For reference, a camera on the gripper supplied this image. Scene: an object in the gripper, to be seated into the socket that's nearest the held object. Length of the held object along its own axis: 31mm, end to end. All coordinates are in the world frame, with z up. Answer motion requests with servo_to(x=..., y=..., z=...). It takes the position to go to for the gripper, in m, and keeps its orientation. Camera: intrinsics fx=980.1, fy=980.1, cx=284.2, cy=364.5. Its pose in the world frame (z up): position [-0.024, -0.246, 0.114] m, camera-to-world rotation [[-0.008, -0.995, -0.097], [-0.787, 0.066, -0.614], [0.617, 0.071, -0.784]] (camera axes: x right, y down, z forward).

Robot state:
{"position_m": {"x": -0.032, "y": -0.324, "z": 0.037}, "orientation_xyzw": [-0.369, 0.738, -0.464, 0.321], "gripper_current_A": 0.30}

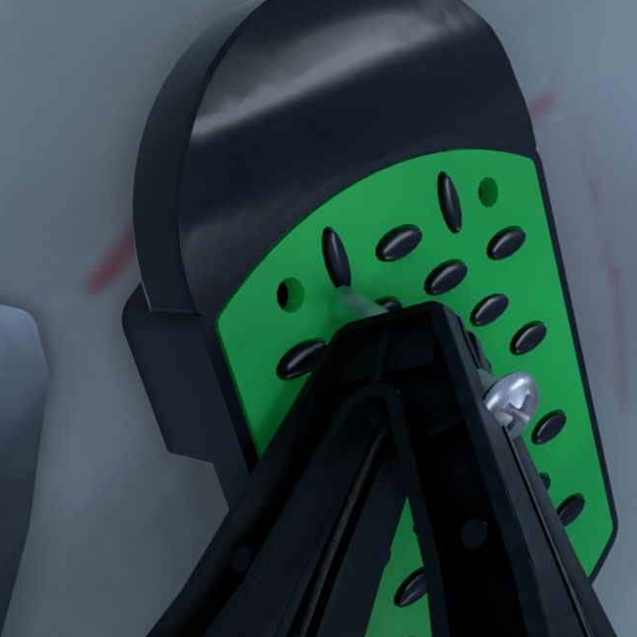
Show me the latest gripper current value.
0.30 A
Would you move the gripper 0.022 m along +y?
servo_to(x=-0.032, y=-0.302, z=0.037)
